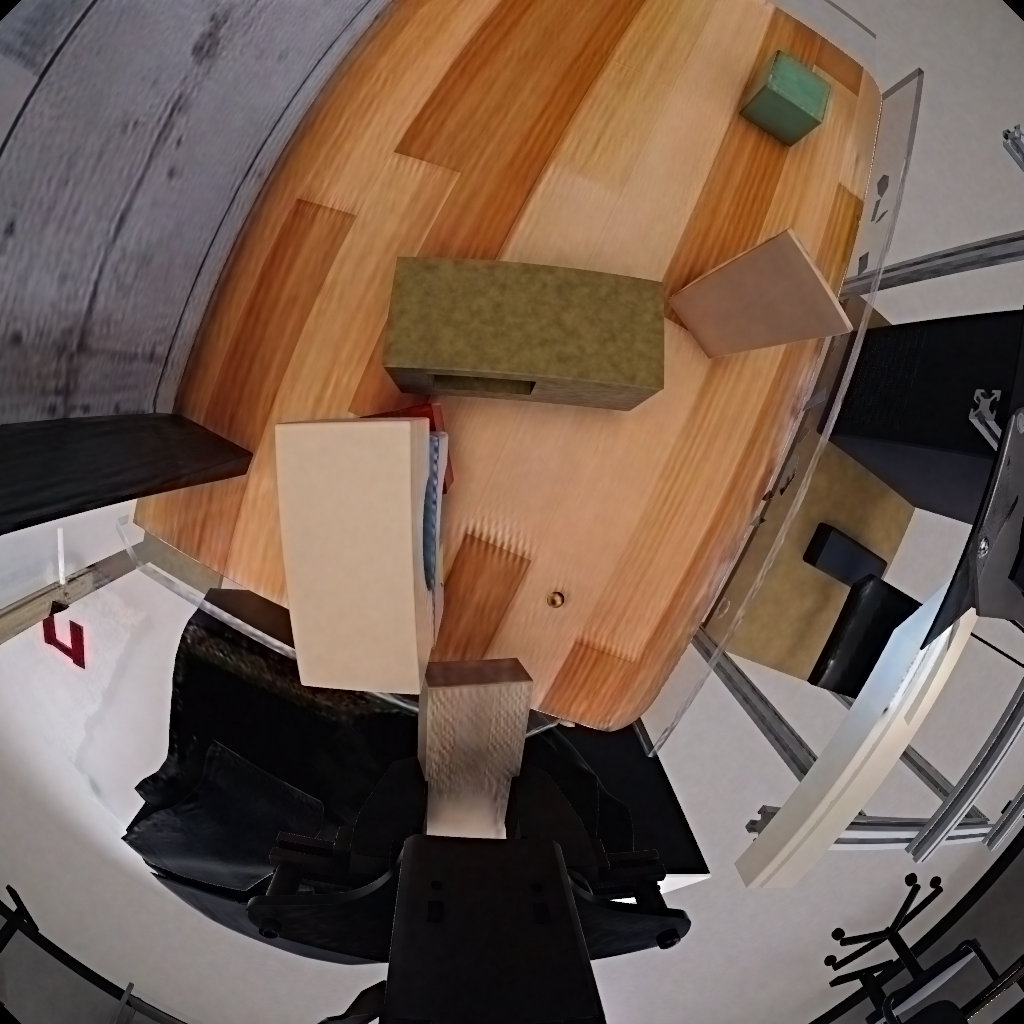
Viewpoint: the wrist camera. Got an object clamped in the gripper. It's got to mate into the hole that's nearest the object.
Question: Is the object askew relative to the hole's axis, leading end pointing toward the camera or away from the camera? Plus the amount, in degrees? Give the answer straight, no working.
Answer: 11° toward
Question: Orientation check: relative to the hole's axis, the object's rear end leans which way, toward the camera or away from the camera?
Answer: away
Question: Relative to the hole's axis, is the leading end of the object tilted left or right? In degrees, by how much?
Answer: 1° right
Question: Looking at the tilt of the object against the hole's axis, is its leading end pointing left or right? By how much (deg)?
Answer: 1° right
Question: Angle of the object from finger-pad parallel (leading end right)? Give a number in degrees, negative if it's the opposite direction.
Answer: 0
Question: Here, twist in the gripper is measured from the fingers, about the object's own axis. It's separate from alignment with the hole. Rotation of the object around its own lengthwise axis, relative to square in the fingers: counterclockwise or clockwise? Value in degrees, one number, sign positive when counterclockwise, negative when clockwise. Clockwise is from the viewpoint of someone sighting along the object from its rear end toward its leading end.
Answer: -14
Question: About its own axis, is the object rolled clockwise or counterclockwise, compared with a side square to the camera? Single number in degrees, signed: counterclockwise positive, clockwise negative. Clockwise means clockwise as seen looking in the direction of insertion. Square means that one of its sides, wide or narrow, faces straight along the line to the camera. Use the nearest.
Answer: -17
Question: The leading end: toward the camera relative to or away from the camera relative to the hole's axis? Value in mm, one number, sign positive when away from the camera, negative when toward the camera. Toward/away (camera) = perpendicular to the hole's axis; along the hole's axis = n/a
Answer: -14.9
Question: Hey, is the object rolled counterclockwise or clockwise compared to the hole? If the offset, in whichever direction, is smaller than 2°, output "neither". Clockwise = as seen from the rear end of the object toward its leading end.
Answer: clockwise
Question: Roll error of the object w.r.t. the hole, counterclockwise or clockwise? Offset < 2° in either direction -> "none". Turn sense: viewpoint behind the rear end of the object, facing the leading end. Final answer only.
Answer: clockwise
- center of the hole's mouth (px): (481, 384)
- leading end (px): (475, 671)
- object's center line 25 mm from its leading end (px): (469, 741)
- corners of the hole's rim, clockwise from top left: (426, 373), (536, 381), (530, 395), (432, 388)
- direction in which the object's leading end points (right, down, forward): [0.10, -0.98, -0.19]
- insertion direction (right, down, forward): [0.07, -1.00, 0.00]
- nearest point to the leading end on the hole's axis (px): (462, 654)
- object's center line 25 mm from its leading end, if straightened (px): (471, 750)
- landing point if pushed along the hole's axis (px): (496, 372)
